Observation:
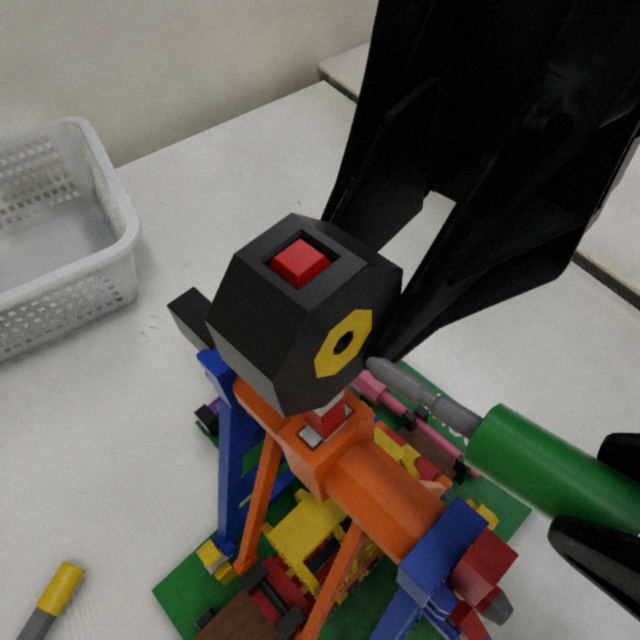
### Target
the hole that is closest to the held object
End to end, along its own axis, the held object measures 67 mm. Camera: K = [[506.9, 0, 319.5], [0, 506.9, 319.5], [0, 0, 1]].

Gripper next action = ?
Swing the held object's back end 5 degrees down in the image and 4 degrees farther from the camera, pivoting on its leading end. Move the held object 0.5 mm farther from the camera. Then guide it straight in.
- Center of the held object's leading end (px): [368, 361]
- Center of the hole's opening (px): [344, 343]
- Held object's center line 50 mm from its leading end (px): [551, 476]
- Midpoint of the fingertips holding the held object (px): [587, 473]
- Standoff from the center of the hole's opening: 8.7 mm
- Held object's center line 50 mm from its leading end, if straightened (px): [539, 494]
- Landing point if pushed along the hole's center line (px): [344, 342]
